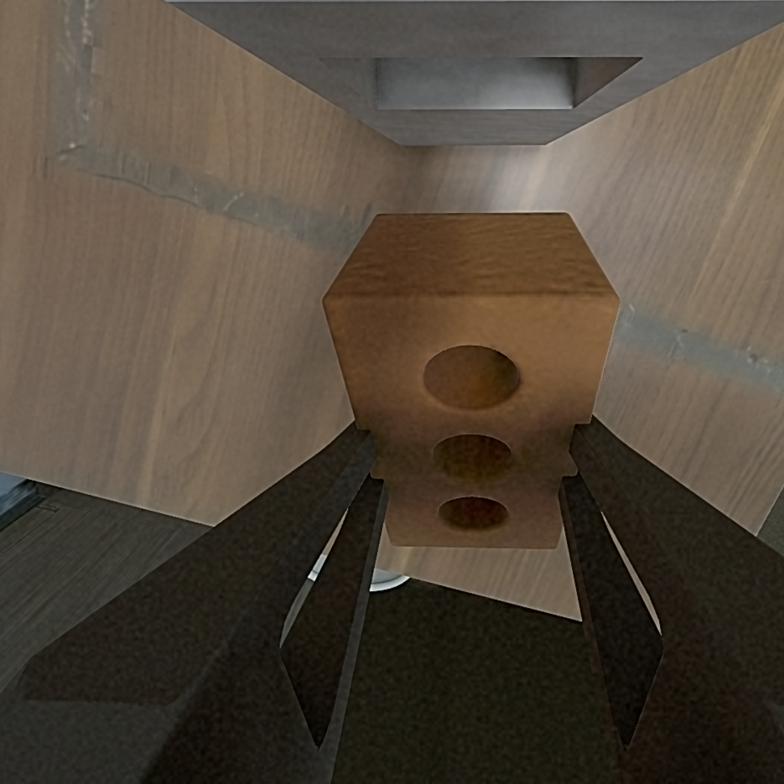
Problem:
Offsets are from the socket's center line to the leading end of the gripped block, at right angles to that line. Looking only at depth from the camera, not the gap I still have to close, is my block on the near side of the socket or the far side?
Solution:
It's on the near side.
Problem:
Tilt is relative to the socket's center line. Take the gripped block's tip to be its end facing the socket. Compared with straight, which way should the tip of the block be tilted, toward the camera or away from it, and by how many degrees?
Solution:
Away from the camera, 19.0°
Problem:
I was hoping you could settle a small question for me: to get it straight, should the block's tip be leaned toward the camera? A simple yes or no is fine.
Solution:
No
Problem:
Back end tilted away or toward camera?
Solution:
away
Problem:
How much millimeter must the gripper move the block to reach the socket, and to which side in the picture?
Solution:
2 mm to the right
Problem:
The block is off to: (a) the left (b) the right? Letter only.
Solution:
a
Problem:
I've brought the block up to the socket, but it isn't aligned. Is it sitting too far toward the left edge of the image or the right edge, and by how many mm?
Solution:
The left edge, 2 mm
